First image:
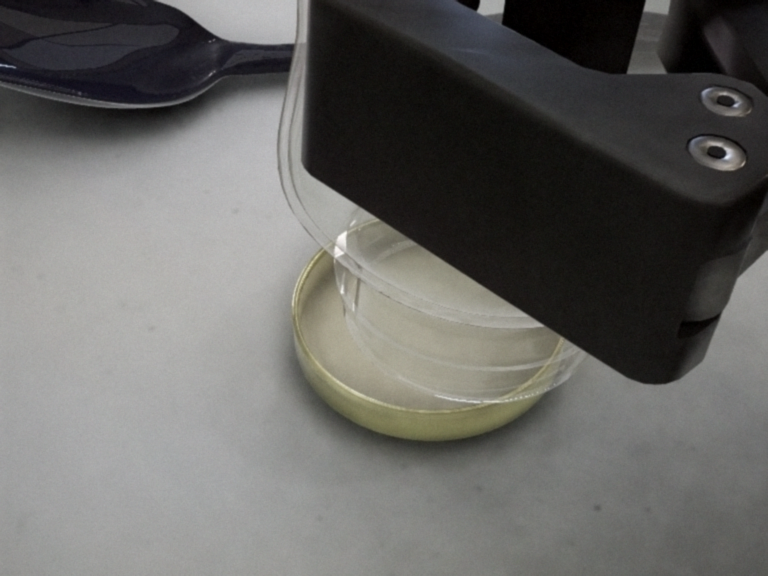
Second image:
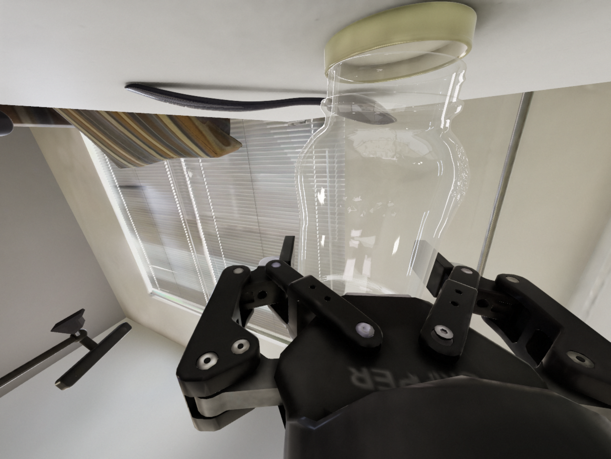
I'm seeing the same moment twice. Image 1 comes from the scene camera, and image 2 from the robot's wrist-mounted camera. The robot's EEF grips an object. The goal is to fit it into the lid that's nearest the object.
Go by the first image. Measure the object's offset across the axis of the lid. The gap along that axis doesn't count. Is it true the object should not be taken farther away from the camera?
No
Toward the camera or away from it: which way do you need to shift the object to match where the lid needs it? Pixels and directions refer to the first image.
Away
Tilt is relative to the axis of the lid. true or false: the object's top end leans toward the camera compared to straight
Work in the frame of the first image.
false
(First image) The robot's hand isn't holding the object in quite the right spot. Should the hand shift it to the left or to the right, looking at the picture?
It should shift it to the left.
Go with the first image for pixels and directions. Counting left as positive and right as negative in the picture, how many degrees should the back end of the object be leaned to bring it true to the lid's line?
4°
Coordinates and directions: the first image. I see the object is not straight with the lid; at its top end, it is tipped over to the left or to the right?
It is tipped to the right.
